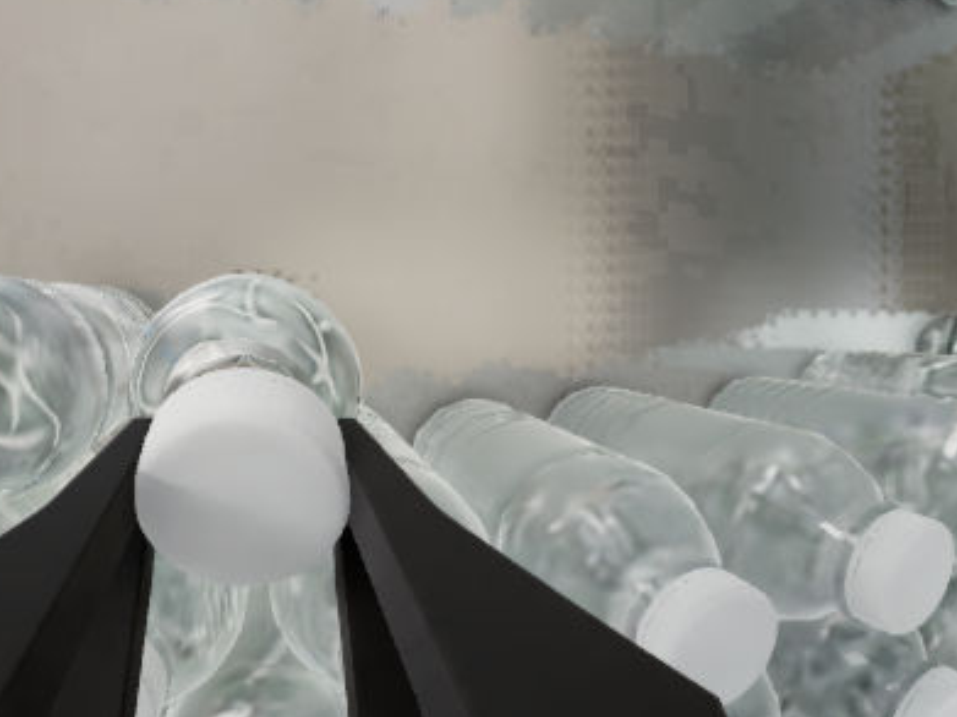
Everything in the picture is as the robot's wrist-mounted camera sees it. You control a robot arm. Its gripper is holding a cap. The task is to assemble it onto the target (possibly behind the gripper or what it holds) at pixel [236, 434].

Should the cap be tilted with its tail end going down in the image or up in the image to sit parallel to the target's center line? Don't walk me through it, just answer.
up
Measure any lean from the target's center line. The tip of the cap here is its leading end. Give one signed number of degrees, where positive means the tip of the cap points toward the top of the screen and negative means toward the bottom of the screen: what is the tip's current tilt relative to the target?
20
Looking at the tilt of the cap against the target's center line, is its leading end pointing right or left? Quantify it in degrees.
1° right
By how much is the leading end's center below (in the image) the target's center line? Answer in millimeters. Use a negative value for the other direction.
+0.5
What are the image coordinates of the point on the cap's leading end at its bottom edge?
(246, 531)
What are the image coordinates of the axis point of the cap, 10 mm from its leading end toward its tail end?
(241, 492)
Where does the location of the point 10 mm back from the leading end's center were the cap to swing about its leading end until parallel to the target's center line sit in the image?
(243, 469)
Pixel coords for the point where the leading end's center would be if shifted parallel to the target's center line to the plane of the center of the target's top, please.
(247, 437)
